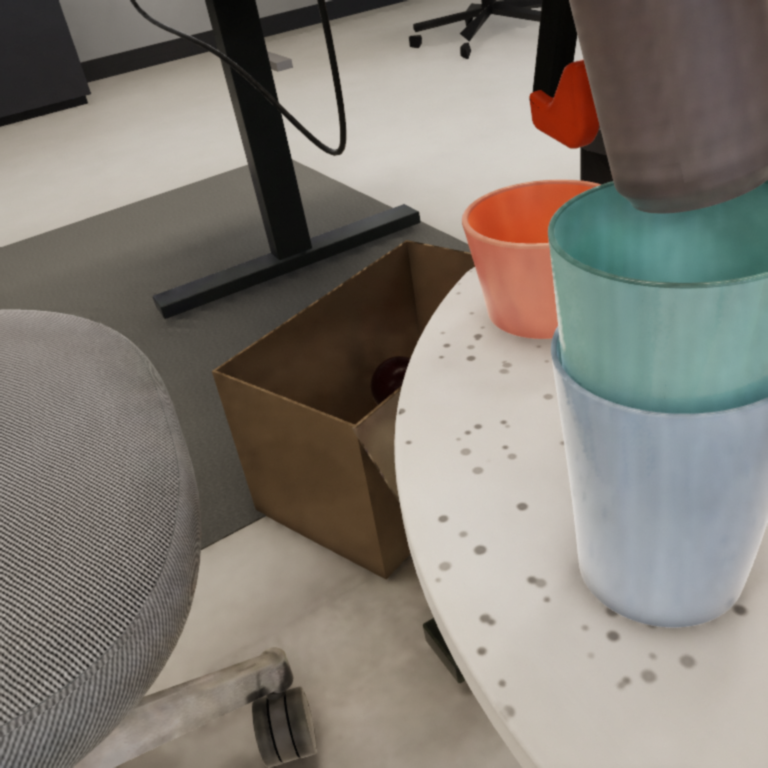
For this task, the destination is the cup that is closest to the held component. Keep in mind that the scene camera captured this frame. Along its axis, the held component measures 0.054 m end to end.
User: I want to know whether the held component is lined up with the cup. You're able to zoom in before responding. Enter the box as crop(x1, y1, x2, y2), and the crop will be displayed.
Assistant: crop(308, 0, 768, 460)
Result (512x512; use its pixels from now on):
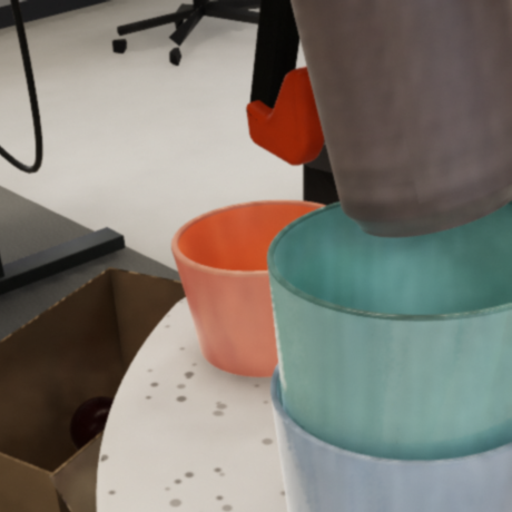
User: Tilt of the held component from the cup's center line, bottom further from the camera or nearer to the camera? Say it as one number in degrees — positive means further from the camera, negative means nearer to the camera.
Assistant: -1.6
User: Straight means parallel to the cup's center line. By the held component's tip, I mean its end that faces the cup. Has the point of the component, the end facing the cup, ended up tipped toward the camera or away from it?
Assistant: Toward the camera
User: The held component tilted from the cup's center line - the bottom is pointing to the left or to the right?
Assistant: Right
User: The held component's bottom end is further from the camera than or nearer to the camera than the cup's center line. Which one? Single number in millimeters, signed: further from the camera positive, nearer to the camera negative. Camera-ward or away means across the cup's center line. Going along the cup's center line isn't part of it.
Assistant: -1.1
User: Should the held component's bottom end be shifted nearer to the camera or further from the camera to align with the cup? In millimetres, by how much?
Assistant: Further, 1.1 mm
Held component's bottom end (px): [437, 204]
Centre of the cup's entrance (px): [416, 247]
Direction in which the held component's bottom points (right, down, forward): [0.36, 0.82, 0.44]
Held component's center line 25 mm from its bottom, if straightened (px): [451, 33]
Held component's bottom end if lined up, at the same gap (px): [419, 201]
